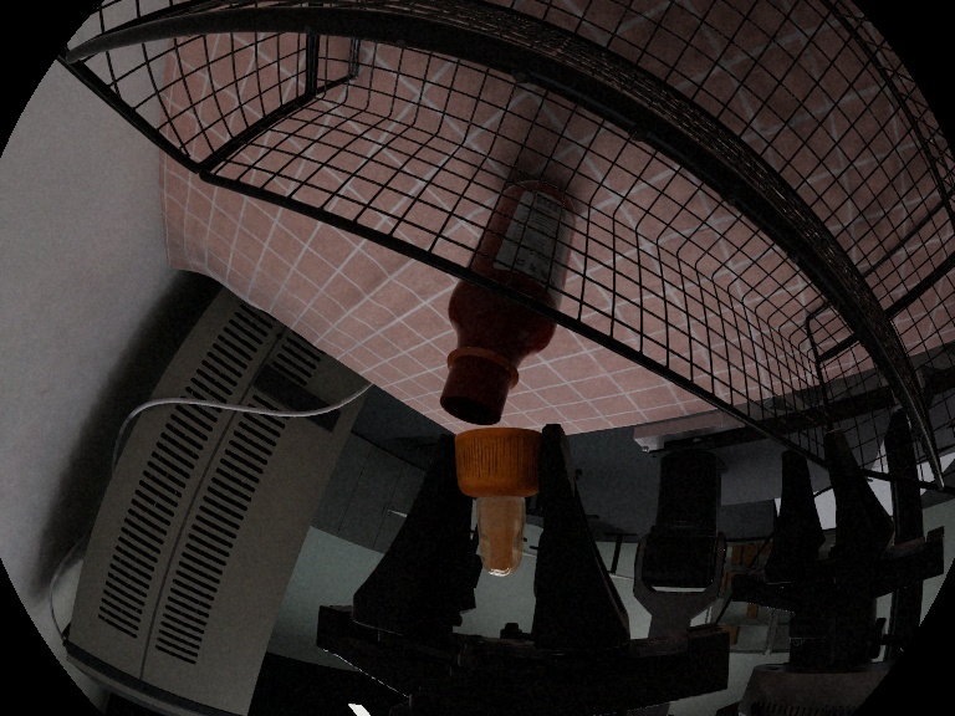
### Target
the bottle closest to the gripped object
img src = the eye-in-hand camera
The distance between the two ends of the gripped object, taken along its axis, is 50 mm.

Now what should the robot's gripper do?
Tilt the gripped object's back end 16° left and 6° towards the camera, pivoting on its leading end. Shift the gripped object 13.7 mm left and 3.9 mm away from the camera. Then guide it straight on.

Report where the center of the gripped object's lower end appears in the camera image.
x=499, y=438

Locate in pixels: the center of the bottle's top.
x=469, y=411

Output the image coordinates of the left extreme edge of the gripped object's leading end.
x=454, y=436

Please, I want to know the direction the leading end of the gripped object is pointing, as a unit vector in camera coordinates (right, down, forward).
[0.01, -0.90, 0.43]

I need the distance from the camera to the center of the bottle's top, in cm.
13.7 cm

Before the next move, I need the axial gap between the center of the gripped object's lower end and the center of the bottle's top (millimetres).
8.3

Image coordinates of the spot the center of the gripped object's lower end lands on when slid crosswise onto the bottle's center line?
x=463, y=430
